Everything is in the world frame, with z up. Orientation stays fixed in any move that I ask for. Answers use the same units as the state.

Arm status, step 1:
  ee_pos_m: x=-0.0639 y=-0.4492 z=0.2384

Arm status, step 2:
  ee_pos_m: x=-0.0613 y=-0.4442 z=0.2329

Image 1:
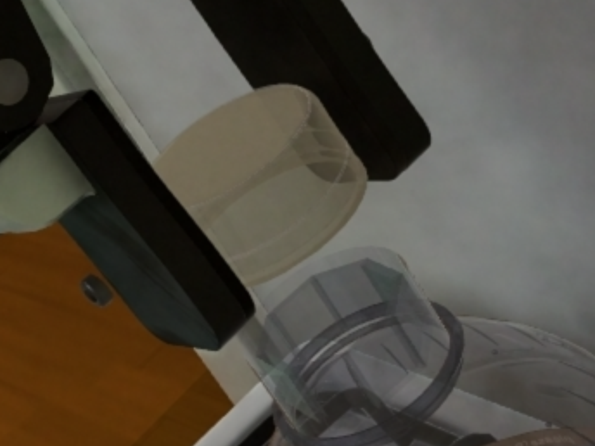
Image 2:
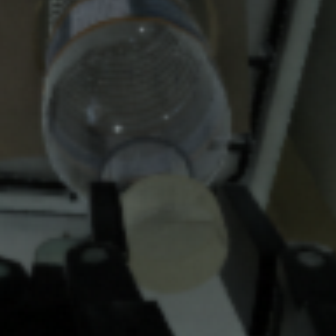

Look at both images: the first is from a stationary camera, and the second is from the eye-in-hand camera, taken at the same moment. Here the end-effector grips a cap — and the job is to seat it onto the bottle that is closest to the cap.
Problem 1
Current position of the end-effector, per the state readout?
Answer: x=-0.0613 y=-0.4442 z=0.2329
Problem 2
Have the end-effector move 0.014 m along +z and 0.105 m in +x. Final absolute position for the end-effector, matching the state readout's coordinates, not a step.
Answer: x=0.0437 y=-0.4442 z=0.2469
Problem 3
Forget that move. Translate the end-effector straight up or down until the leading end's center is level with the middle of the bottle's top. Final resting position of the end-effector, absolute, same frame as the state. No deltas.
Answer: x=-0.0613 y=-0.4442 z=0.2191
